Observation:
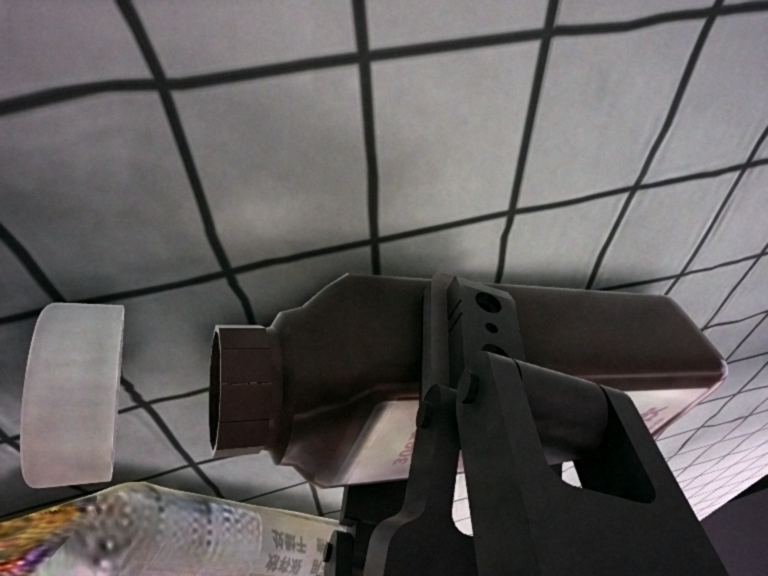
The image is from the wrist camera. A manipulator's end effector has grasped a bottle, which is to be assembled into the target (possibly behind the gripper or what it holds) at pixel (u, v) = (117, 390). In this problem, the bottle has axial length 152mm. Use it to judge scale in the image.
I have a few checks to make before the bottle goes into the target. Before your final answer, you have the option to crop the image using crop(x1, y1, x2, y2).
crop(80, 176, 480, 576)
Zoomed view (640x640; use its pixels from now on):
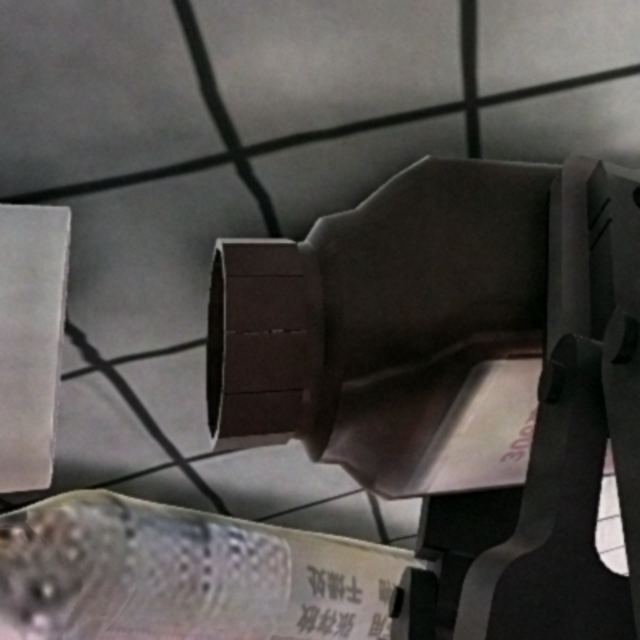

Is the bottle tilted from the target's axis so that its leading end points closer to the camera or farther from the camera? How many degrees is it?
farther, 3°

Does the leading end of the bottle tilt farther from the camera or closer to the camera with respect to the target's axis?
farther

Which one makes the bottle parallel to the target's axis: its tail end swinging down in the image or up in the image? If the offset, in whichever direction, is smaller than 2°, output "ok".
ok

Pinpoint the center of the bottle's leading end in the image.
(213, 341)

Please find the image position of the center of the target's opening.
(60, 342)

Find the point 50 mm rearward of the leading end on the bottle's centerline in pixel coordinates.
(509, 333)

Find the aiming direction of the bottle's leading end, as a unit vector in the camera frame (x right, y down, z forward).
[-0.92, -0.05, -0.40]

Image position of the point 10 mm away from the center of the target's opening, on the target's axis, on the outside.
(140, 340)

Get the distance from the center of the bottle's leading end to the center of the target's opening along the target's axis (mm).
20.6 mm

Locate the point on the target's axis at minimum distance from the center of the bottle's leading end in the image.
(217, 338)

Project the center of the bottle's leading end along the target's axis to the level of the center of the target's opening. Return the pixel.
(61, 345)
